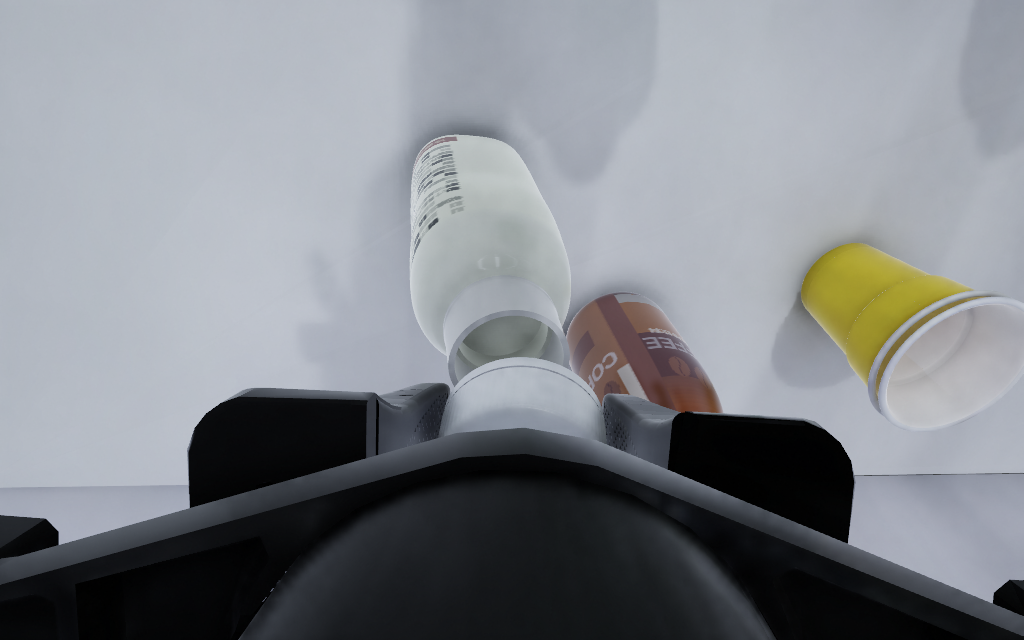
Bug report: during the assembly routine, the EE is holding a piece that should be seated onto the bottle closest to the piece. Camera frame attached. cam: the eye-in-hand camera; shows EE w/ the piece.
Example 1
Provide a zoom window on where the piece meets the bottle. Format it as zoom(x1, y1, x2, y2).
zoom(370, 220, 680, 530)
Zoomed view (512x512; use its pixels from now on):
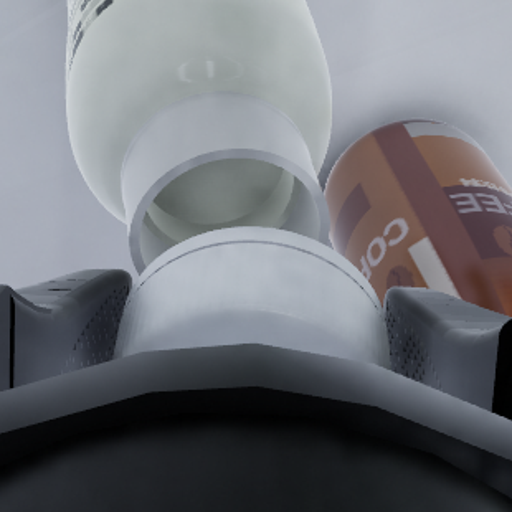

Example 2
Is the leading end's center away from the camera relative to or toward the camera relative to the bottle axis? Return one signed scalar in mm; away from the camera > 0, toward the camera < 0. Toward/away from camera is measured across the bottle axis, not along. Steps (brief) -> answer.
Leading end at (253, 340), bottle at (230, 236)
Gap along the axis ≈ 22.7 mm
Pushed straight on, it lands at (231, 249)
Its miss has a component of 12.9 px away from the camera
Scale that way ≈ 4.88 px/mm
Offset = 12.9 / 4.88 = 2.6 mm
=> 2.6

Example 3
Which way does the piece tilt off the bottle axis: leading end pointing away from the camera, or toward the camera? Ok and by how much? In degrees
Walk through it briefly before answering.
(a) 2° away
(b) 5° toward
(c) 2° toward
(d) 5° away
If it were straight, the piece would be seen about 43° from end-on
It's seen about 38° from end-on
Its tail end leans 43 - 38 = 5° toward the camera, so its leading end points away from the camera
=> d

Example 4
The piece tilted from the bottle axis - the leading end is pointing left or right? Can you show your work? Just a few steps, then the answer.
Leading end at (253, 340)
10 mm back along its center line: (250, 386)
If it were straight, that would be at (264, 389)
The difference has a component of 13.3 px left
At about 7.29 px/mm, that's 13.3 / 7.29 = 1.8 mm
Its tail end leans asin(1.8 / 10) = 10° that way, so its leading end points right
=> right

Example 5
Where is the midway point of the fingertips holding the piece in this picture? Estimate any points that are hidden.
(252, 350)

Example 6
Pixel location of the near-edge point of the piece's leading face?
(228, 228)

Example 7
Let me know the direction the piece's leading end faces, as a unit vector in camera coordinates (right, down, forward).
[0.06, -0.46, 0.89]

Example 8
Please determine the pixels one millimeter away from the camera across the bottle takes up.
4.9

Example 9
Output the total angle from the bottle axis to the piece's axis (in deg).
12°
